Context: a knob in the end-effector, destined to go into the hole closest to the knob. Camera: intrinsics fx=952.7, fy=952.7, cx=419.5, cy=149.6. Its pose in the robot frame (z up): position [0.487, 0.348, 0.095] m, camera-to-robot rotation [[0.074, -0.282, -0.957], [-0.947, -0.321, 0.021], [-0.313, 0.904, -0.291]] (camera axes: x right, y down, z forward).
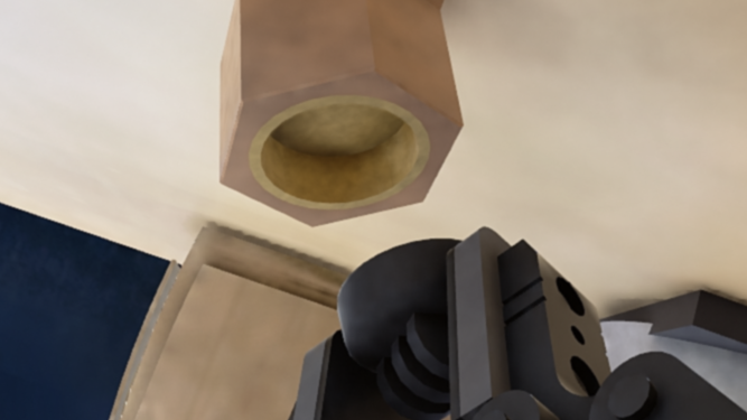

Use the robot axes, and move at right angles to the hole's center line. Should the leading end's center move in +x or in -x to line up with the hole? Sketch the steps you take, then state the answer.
Move right ≈ -10.7 mm, along [0.05, -0.90, -0.43]
Move away from the camera ≈ 7.9 mm, along [-0.92, -0.21, 0.33]
x: -10.7 × 0.05 + 7.9 × -0.92 = -7.8 mm
=> -x
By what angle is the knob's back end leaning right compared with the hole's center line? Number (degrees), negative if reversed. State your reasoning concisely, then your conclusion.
Leading end at x=415, y=286
20 mm back along its center line: x=446, y=393
If it were straight, that would be at x=431, y=398
The difference has a component of 15.3 px right
At about 6.53 px/mm, that's 15.3 / 6.53 = 2.3 mm
Its back end leans asin(2.3 / 20) = 7° that way, so its leading end points left
=> 7
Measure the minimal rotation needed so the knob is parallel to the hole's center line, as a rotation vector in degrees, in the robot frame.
[-6, -3, 1]
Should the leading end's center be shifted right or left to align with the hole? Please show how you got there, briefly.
Leading end at x=415, y=286, hole at x=340, y=156
Gap along the axis ≈ 35.7 mm
Pushed straight in, it lands at x=392, y=124
Its miss has a component of 55.4 px right
Scale that way ≈ 5.2 px/mm
Offset = 55.4 / 5.2 = 10.7 mm
=> Left
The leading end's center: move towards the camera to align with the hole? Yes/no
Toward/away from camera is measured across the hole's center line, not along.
No
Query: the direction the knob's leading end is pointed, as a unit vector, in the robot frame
[-0.43, 0.48, -0.77]
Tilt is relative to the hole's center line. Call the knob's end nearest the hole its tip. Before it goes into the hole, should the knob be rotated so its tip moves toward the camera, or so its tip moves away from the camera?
It should be rotated so its tip moves toward the camera.
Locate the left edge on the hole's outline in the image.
x=261, y=165
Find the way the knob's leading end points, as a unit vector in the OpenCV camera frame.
[-0.24, -0.73, 0.64]
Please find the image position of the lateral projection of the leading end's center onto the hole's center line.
x=355, y=317
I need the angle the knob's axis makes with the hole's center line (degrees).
7
